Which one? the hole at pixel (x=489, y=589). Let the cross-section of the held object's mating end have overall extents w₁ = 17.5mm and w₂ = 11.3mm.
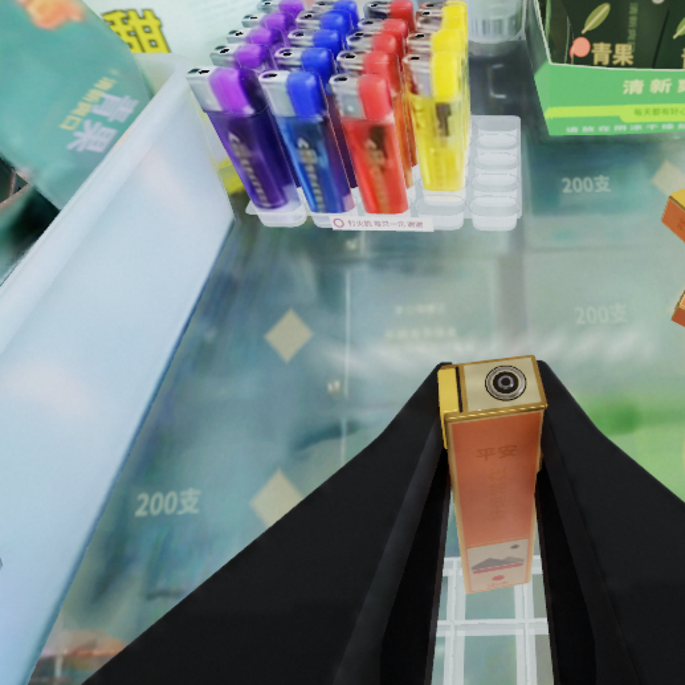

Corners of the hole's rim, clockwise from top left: (456,562), (521,559), (524,618), (455,621)
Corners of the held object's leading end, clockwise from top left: (461,547), (523,537), (531,583), (465,595)
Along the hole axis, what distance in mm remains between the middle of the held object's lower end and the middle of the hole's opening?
Hard to tell from nearly end-on: probably 0 to 6 mm. A look from the side would help.
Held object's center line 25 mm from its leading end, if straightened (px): (495,543)
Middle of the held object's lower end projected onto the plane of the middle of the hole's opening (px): (495,567)
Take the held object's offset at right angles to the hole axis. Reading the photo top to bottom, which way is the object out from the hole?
Toward the top
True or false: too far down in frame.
False
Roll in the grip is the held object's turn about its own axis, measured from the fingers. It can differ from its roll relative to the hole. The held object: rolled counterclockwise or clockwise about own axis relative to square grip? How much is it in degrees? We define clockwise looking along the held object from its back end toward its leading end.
7.7° counterclockwise
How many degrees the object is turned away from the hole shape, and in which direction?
6.5° counterclockwise
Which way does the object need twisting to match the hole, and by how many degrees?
Clockwise, 6.5°
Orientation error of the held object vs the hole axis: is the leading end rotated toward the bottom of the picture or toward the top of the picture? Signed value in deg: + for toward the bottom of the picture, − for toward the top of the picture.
8.7
